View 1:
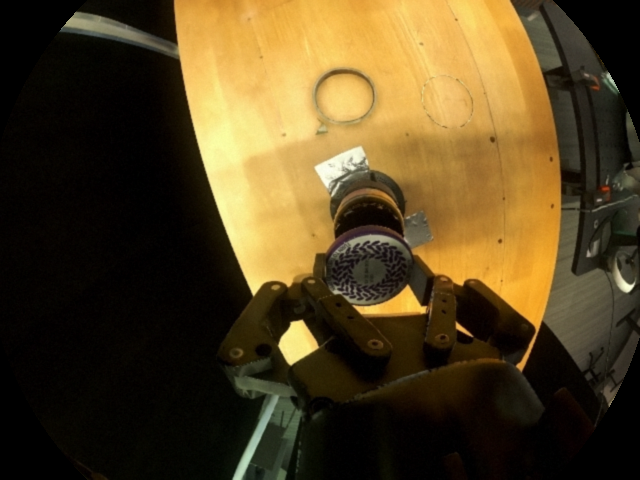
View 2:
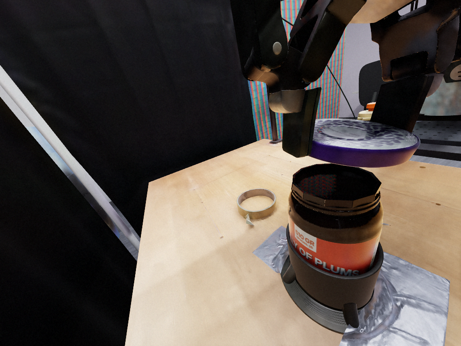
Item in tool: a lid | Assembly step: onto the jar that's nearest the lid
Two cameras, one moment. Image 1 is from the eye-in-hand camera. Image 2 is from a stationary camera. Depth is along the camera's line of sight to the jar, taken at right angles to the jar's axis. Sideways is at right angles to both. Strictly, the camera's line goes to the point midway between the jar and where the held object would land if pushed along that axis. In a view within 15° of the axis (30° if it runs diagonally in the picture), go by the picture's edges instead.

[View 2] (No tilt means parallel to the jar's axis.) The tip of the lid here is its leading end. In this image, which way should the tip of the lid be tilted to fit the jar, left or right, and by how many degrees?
Right, 12 degrees
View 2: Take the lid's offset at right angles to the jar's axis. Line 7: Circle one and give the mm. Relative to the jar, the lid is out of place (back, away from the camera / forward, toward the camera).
Forward, toward the camera, 5.9 mm
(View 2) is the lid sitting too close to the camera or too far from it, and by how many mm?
too close to the camera, 5.9 mm
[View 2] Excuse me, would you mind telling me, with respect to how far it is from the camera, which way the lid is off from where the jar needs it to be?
Too near the camera
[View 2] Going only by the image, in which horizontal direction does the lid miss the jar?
Rightward
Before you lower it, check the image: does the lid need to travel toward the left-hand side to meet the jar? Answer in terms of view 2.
Yes
